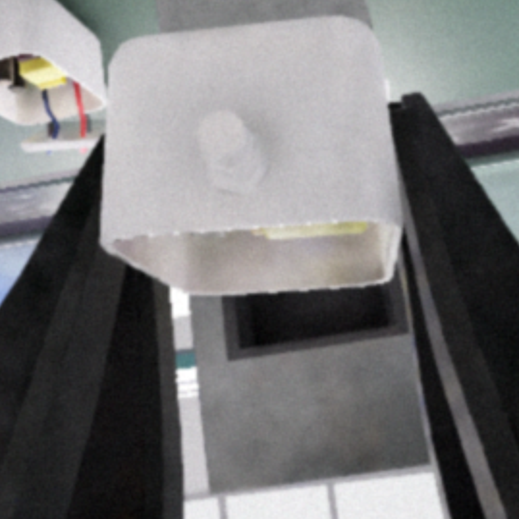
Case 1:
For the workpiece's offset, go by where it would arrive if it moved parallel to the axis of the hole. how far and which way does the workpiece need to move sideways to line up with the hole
0.9 mm right
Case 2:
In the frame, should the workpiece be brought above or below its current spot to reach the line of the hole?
Below
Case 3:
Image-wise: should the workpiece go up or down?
Down
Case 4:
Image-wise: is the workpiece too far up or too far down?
Too far up
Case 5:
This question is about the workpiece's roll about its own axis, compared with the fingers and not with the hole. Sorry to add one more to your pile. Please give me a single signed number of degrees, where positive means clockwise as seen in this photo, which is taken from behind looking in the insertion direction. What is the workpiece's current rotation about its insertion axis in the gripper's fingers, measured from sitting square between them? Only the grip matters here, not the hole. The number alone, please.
3
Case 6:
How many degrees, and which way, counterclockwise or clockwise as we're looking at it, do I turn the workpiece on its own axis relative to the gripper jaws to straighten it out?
3 degrees counterclockwise
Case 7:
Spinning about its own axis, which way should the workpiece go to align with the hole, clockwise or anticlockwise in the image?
It should go anticlockwise.
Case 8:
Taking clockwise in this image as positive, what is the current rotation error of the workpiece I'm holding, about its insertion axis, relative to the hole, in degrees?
+6°
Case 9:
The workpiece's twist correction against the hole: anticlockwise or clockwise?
The twist correction is anticlockwise.
